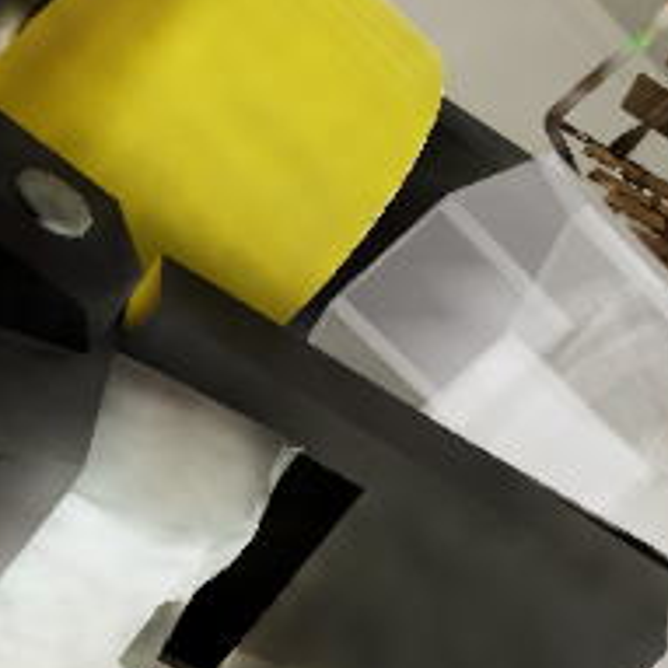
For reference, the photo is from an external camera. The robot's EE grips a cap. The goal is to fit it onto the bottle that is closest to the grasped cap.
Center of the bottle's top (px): (414, 316)
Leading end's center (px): (243, 244)
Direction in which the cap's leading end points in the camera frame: [0.66, 0.65, 0.37]
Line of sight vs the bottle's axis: 69°
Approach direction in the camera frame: [0.65, 0.66, 0.37]
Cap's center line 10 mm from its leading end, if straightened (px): (131, 136)
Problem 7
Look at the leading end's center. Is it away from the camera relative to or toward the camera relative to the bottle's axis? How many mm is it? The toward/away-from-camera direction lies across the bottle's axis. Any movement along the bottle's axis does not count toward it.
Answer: 1.3 mm away
